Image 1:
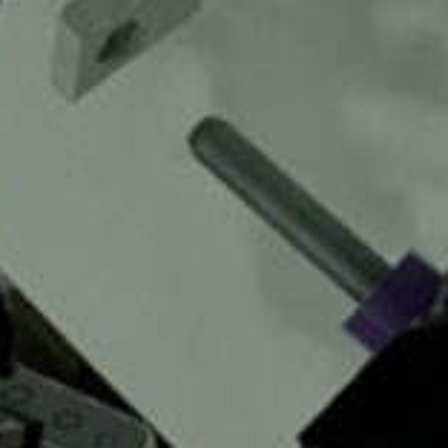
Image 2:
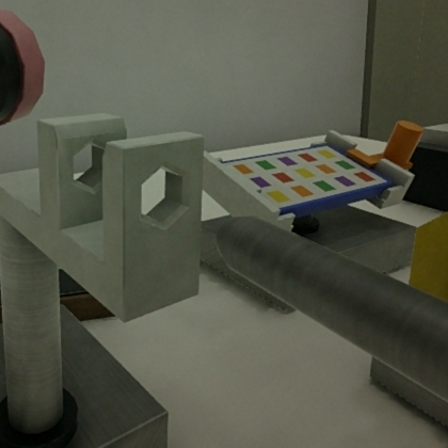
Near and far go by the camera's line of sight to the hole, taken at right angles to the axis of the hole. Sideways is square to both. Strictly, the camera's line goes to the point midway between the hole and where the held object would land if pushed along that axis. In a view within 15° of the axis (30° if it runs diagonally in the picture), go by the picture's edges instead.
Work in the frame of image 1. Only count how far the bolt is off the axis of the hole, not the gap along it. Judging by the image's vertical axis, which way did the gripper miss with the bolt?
Down
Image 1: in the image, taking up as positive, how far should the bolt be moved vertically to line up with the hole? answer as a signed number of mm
+1.8 mm
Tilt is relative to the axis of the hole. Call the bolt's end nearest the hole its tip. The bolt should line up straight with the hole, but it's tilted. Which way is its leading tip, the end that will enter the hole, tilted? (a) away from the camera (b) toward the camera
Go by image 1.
b
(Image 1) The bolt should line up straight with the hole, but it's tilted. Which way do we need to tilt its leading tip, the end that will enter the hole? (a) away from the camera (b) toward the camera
a
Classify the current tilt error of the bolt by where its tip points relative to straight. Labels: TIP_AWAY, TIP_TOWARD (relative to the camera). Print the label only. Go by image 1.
TIP_TOWARD
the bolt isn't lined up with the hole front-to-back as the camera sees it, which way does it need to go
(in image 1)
forward, toward the camera
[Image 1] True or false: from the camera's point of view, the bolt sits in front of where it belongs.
False
